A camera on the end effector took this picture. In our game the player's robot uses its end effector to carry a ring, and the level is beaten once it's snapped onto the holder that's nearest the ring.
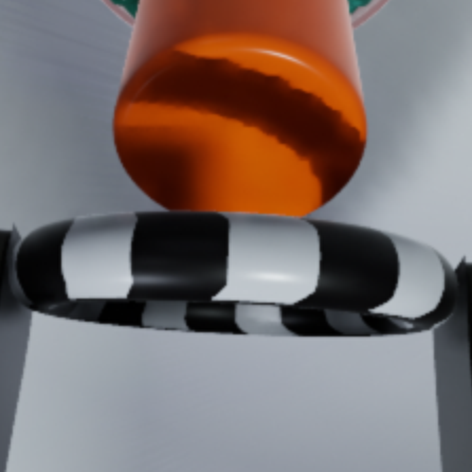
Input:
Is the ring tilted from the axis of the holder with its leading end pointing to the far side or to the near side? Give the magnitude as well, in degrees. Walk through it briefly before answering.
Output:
If it were straight, the ring would be seen about 48° from end-on
It's seen about 81° from end-on
Its back end leans 81 - 48 = 33° to the far side, so its leading end points to the near side
Final answer: 33 degrees to the near side
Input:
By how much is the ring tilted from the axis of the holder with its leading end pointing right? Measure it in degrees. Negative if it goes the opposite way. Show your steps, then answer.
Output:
Leading end at (235,245)
10 mm back along its center line: (231,319)
If it were straight, that would be at (233,303)
The difference has a component of 1.5 px left
At about 7.51 px/mm, that's 1.5 / 7.51 = 0.2 mm
Its back end leans asin(0.2 / 10) = 1° that way, so its leading end points right
Final answer: 1
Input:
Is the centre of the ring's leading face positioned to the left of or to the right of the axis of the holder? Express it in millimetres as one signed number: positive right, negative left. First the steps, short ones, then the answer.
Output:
Leading end at (235,245), holder at (239,147)
Gap along the axis ≈ 20.4 mm
Pushed straight on, it lands at (239,147)
Its miss has a component of 0.1 px left
Scale that way ≈ 6.38 px/mm
Offset = 0.1 / 6.38 = 0.0 mm
Final answer: 0.0
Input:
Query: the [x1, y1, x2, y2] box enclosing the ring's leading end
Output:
[28, 202, 446, 274]
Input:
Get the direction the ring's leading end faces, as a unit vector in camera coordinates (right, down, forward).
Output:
[0.06, -0.93, 0.35]
